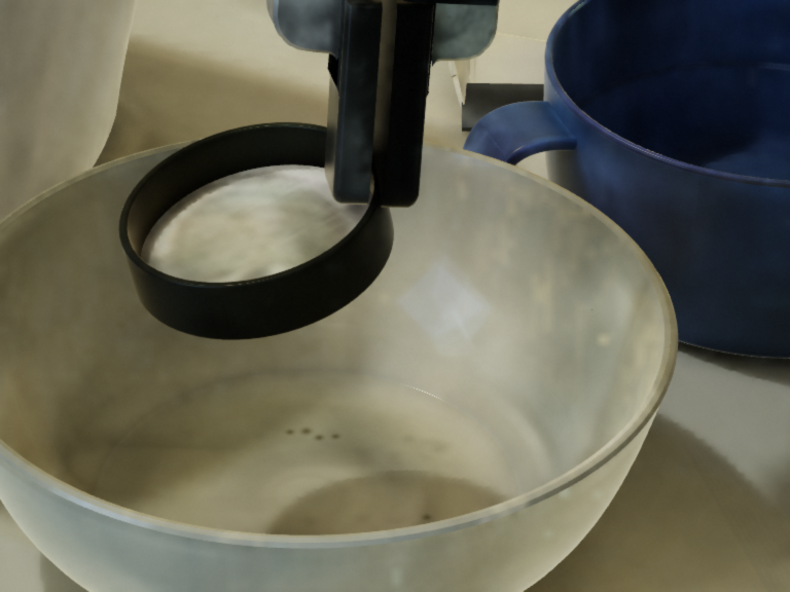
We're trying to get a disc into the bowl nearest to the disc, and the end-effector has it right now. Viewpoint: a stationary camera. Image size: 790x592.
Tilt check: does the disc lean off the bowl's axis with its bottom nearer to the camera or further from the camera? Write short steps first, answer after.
Bottom at (264, 255)
10 mm back along its center line: (253, 213)
If it were straight, that would be at (264, 210)
The difference has a component of 2.4 px nearer to the camera
At about 2.84 px/mm, that's 2.4 / 2.84 = 0.8 mm
Its rear end leans asin(0.8 / 10) = 5° that way, so its bottom points further from the camera
=> further
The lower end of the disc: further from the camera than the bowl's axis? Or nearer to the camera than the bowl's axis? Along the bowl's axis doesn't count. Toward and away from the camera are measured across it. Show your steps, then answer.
Bottom at (264, 255), bowl at (308, 310)
Gap along the axis ≈ 14.0 mm
Pushed straight in, it lands at (265, 318)
Its miss has a component of 7.3 px nearer to the camera
Scale that way ≈ 2.93 px/mm
Offset = 7.3 / 2.93 = 2.5 mm
=> nearer
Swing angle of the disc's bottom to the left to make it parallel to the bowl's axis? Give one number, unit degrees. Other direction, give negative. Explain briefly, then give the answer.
Bottom at (264, 255)
10 mm back along its center line: (253, 213)
If it were straight, that would be at (264, 210)
The difference has a component of 11.0 px to the left
At about 5.43 px/mm, that's 11.0 / 5.43 = 2.0 mm
Its rear end leans asin(2.0 / 10) = 12° that way, so its bottom points to the right
=> +12
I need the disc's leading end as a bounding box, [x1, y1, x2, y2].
[135, 175, 394, 342]
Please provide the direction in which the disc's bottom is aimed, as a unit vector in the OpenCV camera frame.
[0.18, 0.77, 0.62]
